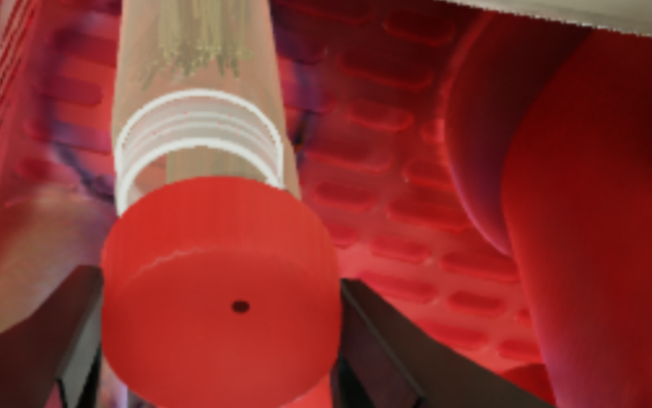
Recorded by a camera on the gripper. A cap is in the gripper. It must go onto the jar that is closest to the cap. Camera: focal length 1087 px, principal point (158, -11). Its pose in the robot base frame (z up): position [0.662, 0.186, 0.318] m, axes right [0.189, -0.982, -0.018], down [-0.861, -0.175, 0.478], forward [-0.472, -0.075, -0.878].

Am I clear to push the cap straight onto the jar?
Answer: Not yet. Move the cap 3.2 mm to the left and 8.8 mm further from the camera. Then slide it straight on.
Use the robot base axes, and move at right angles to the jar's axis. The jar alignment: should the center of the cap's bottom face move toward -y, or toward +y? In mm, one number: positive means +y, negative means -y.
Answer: 1.0
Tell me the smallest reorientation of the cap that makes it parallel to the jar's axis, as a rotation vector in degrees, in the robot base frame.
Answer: [1, 0, 0]
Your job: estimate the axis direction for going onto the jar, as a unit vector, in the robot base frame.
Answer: [0.00, 0.00, -1.00]
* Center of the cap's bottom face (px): (218, 268)
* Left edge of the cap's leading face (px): (100, 270)
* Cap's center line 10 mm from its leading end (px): (219, 309)
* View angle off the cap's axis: 43°
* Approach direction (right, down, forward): [0.02, -0.48, 0.88]
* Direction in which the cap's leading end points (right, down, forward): [0.03, -0.48, 0.88]
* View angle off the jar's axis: 40°
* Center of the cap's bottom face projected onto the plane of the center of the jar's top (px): (214, 173)
